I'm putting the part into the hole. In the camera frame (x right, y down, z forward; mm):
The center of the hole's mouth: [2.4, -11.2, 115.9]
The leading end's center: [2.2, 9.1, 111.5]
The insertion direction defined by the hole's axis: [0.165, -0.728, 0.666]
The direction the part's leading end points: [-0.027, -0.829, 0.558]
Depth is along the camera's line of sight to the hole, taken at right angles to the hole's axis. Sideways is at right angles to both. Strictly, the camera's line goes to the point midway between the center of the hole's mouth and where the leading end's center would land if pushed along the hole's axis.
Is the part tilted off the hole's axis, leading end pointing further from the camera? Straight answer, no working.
No
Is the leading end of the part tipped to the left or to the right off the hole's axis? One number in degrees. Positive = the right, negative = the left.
-12
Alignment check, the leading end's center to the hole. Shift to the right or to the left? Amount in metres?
0.004 m left
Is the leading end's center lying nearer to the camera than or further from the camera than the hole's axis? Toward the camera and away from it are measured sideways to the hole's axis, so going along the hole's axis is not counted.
Further
